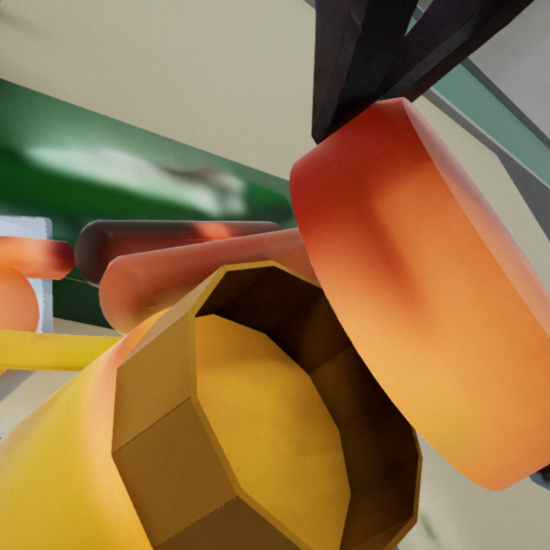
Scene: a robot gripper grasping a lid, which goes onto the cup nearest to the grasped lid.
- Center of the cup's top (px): (320, 394)
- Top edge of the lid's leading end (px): (310, 161)
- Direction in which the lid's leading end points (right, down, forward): [-0.81, 0.55, 0.19]
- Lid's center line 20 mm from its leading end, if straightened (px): (489, 256)
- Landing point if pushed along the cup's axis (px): (318, 371)
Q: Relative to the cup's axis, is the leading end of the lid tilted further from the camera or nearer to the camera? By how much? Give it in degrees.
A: Nearer, 10°
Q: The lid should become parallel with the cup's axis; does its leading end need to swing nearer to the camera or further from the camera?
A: Further
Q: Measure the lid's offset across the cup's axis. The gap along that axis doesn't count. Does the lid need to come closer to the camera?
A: Yes.
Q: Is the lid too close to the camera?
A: No.
